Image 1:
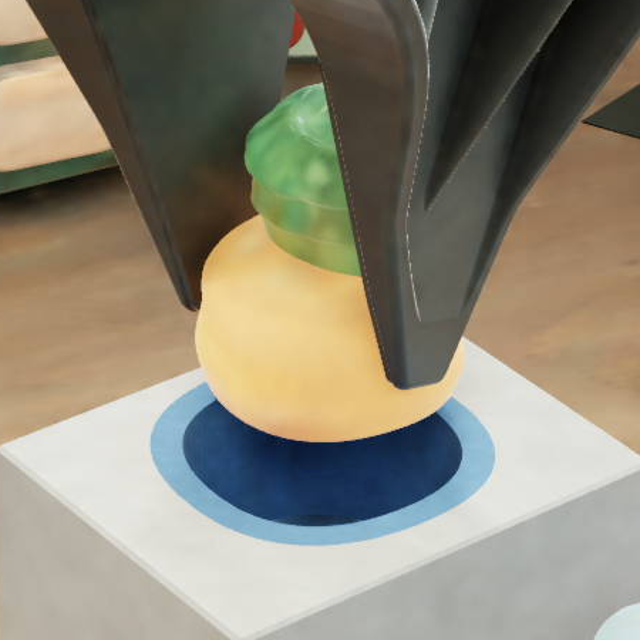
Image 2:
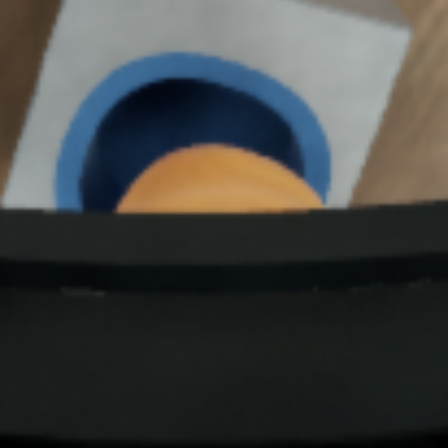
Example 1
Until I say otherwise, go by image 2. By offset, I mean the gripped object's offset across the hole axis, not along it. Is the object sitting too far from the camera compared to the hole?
Yes

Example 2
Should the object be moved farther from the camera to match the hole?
No

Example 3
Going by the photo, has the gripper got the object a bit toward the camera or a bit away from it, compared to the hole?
A bit away from the camera, 7.9 mm.

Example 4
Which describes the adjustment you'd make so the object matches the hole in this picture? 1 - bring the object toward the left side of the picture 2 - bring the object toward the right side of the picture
1

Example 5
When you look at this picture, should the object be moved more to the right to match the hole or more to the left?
left
